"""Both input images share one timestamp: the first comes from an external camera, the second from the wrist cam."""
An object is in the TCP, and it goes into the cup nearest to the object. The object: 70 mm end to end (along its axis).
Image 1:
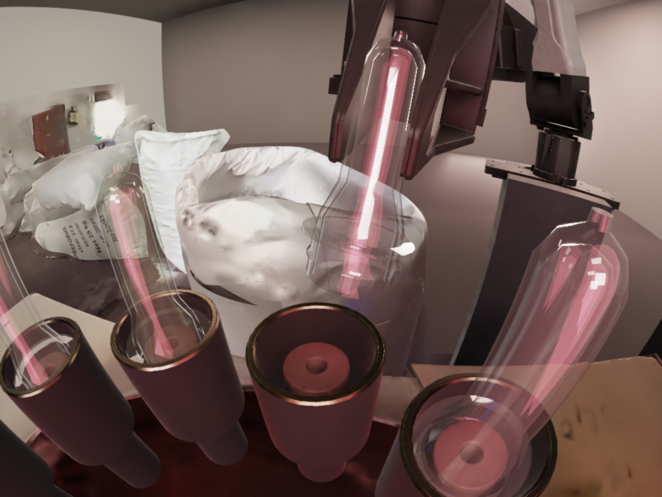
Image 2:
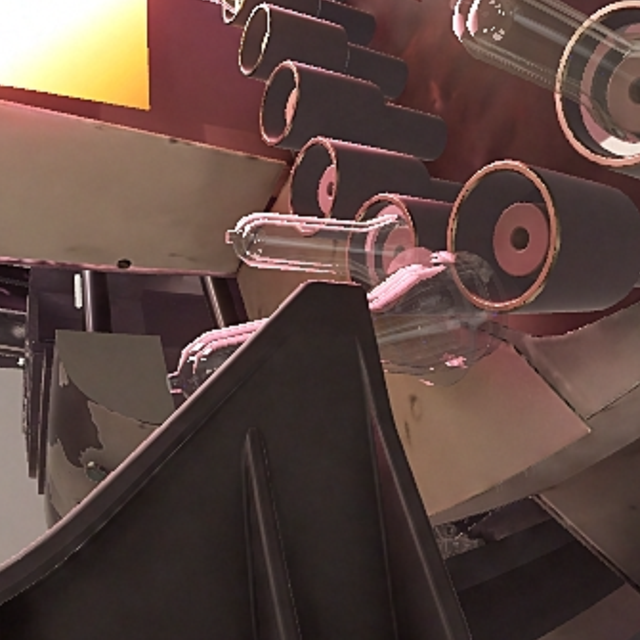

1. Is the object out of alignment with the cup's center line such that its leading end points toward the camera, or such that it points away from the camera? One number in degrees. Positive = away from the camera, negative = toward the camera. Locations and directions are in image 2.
-1

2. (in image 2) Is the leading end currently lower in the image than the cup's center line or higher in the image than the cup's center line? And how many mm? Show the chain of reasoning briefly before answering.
Leading end at (469, 304), cup at (497, 236)
Gap along the axis ≈ 12.7 mm
Pushed straight in, it lands at (505, 304)
Its miss has a component of 67.6 px down in the image
Scale that way ≈ 4.02 px/mm
Offset = 67.6 / 4.02 = 16.8 mm
Answer: Lower, 16.8 mm

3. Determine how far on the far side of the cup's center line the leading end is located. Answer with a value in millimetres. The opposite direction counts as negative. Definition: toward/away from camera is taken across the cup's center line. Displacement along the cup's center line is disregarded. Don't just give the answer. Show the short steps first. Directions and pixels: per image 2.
Image 2: leading end at (469, 304), cup at (497, 236)
Image 1: leading end at (349, 277), cup at (315, 344)
Let g be the gap along the axis, d the offset away from image 2's camera, and s the offset downward in image 2
s ≈ 16.8 mm
In image 2 it looks 4.4 mm out along the axis: 0.68 g + 0.73 d - 0.06 s = 4.4
In image 1 it looks 18.8 mm out along the axis: 0.69 g - 0.57 d + 0.45 s = 18.8
Solving: g = 12.7 mm, d = -4.4 mm
Answer: -4.4

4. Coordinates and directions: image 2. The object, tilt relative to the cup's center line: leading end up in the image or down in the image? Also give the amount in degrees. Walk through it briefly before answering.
Leading end at (469, 304)
50 mm back along its center line: (271, 360)
If it were straight, that would be at (272, 299)
The difference has a component of 62.1 px down in the image
At about 5.32 px/mm, that's 62.1 / 5.32 = 11.7 mm
Its back end leans asin(11.7 / 50) = 14° that way, so its leading end points up in the image
Answer: Up, 14°
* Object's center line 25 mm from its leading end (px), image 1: (368, 192)
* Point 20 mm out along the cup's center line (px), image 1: (313, 285)
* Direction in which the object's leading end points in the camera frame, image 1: [-0.19, 0.92, 0.33]
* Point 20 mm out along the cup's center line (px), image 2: (438, 229)
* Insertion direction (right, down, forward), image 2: [0.86, 0.13, 0.49]
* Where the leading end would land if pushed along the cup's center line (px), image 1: (347, 310)
